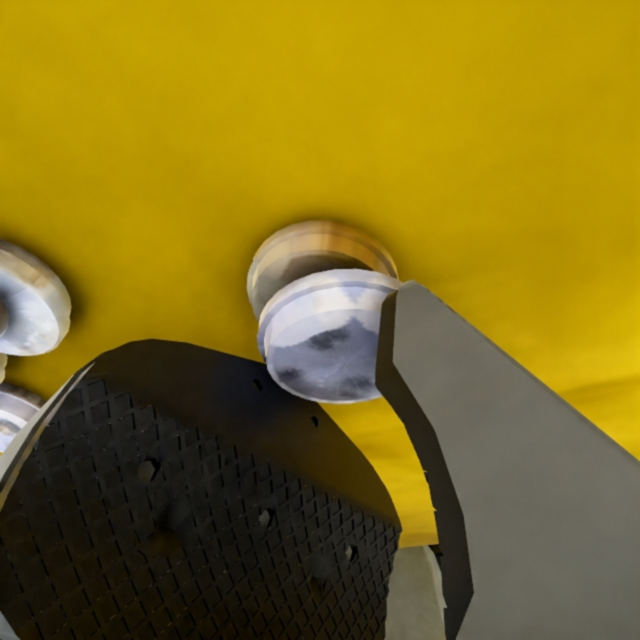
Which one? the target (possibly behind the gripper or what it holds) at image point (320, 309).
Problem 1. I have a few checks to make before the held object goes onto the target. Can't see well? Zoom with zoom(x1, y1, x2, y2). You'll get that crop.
zoom(180, 150, 540, 510)
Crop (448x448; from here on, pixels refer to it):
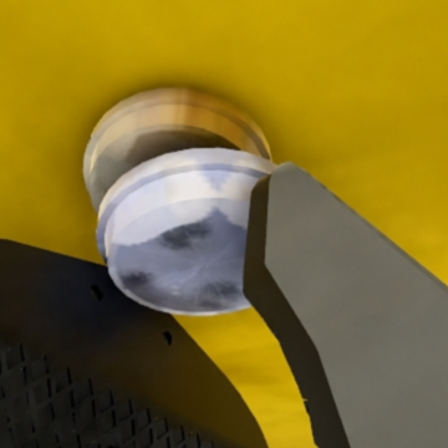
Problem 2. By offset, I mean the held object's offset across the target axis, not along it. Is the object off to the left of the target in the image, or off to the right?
It's off to the right.
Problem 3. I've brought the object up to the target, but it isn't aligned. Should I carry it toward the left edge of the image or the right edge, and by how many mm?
The left edge, 3.8 mm
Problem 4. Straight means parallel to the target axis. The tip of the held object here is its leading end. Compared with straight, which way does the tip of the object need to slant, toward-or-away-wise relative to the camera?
Away from the camera
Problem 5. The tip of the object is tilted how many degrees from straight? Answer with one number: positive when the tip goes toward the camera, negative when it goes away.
+5°
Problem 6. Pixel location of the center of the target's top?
(174, 198)
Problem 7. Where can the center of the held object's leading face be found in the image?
(202, 222)
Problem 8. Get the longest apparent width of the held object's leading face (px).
209
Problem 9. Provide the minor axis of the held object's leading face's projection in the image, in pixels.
136
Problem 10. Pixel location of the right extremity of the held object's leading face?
(304, 223)
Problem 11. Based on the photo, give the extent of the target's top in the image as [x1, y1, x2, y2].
[88, 123, 264, 257]
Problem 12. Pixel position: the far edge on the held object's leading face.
(193, 281)
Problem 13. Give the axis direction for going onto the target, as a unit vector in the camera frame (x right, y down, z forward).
[0.08, -0.68, 0.73]
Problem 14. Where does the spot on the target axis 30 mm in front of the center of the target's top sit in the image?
(148, 413)
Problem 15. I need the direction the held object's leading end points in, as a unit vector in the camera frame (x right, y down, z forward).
[-0.02, -0.75, 0.67]
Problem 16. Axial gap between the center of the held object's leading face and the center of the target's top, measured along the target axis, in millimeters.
4.6 mm
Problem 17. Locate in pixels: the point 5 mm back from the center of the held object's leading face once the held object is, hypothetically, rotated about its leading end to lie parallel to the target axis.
(200, 251)
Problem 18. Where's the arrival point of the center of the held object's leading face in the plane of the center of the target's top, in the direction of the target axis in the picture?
(203, 198)
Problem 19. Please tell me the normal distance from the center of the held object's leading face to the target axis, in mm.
3.8
